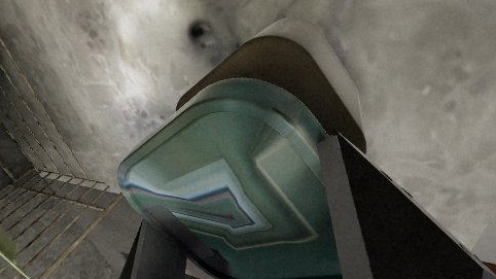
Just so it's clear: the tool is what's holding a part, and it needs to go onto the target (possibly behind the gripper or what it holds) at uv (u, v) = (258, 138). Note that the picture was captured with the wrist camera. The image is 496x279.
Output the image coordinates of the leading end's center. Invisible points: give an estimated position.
(241,198)
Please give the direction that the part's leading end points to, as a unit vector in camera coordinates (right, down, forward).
[0.36, -0.56, 0.75]
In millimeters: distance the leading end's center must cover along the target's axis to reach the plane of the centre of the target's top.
39 mm
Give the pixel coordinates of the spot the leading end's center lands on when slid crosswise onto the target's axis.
(233,188)
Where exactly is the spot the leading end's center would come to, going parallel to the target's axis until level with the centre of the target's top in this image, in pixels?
(264,147)
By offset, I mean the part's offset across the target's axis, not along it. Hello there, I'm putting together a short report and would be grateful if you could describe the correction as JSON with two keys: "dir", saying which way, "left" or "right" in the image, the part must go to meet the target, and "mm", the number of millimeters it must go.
{"dir": "left", "mm": 5}
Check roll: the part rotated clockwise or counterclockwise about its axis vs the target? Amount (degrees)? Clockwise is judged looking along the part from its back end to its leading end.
1° counterclockwise
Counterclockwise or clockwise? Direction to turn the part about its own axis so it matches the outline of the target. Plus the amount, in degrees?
1° clockwise
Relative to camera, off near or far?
Far
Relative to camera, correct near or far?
Near
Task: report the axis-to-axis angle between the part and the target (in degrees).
0
